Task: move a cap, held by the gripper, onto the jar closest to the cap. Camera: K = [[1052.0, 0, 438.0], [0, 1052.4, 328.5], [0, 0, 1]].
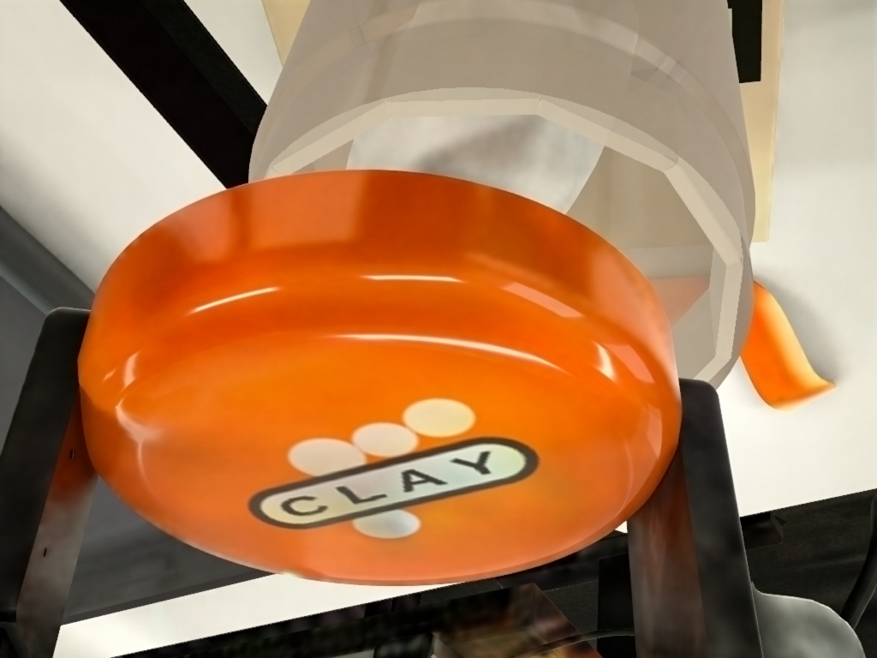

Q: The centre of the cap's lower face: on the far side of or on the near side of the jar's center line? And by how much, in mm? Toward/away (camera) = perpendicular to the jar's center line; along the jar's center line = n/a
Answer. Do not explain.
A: Far side, 5.6 mm

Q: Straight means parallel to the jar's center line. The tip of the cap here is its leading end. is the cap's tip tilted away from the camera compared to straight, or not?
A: no

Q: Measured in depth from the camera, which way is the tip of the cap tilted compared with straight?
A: Toward the camera

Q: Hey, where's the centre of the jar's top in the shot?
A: (483, 310)

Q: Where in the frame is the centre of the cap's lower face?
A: (383, 370)

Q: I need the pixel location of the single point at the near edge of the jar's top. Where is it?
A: (527, 98)

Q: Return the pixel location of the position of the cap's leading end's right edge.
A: (661, 389)

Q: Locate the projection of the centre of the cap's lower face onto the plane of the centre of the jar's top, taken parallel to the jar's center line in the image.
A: (393, 325)
